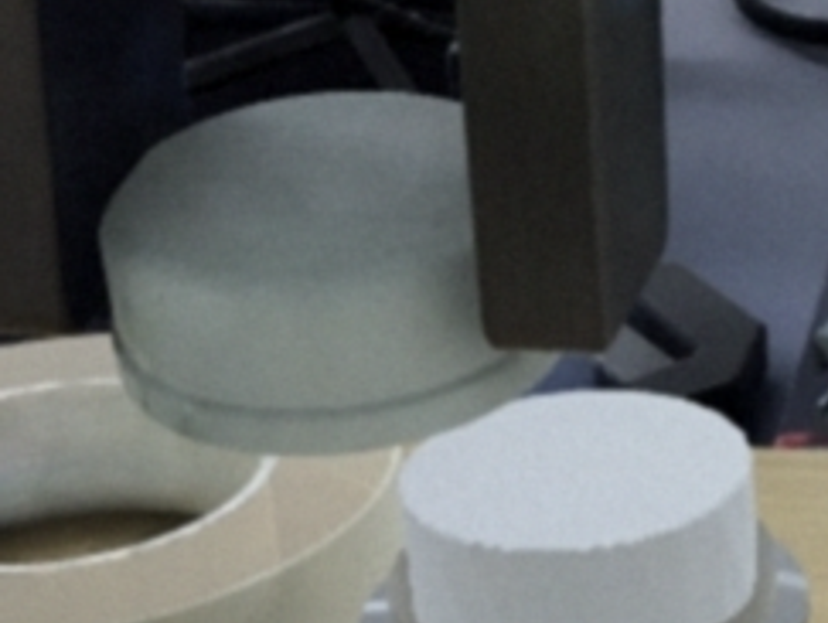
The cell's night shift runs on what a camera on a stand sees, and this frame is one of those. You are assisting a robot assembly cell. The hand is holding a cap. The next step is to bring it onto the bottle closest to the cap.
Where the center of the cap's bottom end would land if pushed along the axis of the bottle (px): [364, 423]
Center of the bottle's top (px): [578, 464]
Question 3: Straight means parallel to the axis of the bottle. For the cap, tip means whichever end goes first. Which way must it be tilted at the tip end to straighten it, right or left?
left
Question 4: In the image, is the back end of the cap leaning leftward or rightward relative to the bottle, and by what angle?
Leftward, 2°
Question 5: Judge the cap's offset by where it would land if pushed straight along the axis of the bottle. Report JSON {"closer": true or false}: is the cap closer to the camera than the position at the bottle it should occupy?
{"closer": false}
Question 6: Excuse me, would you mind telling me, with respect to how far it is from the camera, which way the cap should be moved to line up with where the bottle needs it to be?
Nearer the camera
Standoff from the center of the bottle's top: 6.7 mm
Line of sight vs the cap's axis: 58°
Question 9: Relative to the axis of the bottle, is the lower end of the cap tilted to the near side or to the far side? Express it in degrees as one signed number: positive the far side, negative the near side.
8
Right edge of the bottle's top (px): [751, 445]
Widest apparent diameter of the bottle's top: 355 px
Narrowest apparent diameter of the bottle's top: 158 px
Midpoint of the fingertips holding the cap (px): [337, 276]
